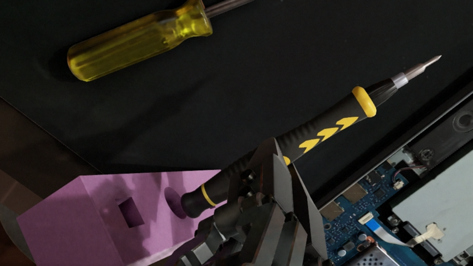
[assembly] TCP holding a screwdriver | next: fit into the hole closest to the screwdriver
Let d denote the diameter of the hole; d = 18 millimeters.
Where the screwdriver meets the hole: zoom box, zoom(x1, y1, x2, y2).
zoom(140, 166, 240, 266)
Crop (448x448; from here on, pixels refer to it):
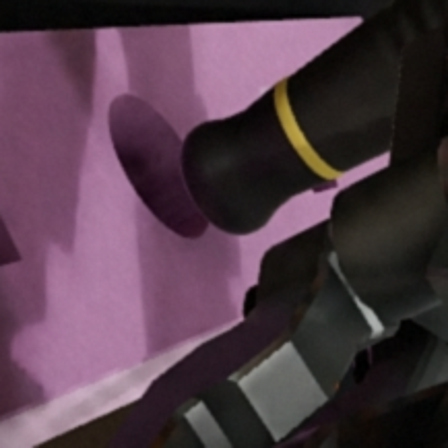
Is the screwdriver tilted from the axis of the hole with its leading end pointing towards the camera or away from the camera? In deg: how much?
away, 1°
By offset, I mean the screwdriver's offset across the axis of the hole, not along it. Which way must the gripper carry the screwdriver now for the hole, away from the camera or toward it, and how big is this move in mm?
Away from the camera, 4 mm.
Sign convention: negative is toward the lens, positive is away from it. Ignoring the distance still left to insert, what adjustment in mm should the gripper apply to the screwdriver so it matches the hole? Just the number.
4
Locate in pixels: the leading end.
(205, 191)
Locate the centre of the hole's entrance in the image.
(159, 165)
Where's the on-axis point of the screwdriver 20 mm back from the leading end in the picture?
(356, 100)
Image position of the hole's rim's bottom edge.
(201, 236)
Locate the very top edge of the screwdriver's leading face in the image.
(176, 142)
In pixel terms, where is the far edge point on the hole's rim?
(187, 149)
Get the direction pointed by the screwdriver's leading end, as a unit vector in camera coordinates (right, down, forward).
[-0.82, 0.52, 0.23]
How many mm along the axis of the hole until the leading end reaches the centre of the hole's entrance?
5 mm
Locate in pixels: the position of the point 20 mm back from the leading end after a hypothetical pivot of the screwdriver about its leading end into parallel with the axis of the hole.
(357, 99)
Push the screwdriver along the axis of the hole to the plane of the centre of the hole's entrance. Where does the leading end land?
(168, 213)
